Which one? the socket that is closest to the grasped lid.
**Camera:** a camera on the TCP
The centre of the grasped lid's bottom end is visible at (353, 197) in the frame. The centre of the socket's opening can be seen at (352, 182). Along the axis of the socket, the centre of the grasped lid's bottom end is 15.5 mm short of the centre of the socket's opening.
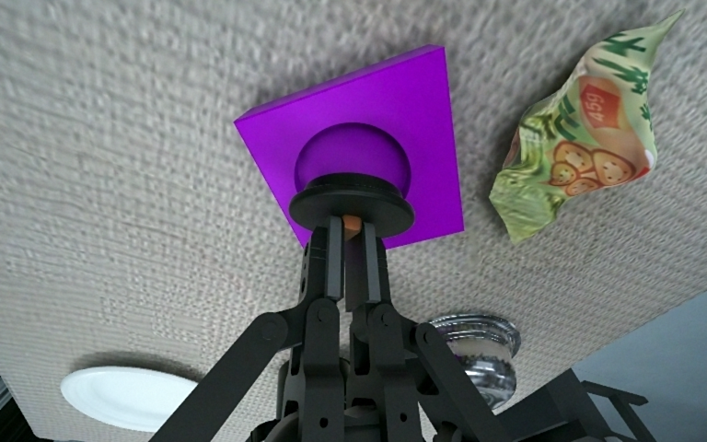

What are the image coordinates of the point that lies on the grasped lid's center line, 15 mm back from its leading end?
(350, 226)
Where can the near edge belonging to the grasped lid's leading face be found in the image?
(350, 171)
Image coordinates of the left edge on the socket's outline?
(294, 182)
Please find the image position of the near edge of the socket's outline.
(352, 122)
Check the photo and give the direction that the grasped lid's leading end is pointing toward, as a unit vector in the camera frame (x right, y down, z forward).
[0.07, -0.93, 0.36]
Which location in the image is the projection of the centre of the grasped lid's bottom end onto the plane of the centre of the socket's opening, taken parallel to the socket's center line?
(353, 183)
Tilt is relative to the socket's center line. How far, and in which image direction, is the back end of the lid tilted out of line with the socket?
4° to the left
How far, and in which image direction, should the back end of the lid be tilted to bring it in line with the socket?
4° to the right
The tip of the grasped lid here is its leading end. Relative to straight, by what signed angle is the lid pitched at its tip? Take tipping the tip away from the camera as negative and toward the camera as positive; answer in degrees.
+34°
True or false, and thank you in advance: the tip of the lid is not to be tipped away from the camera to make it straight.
False
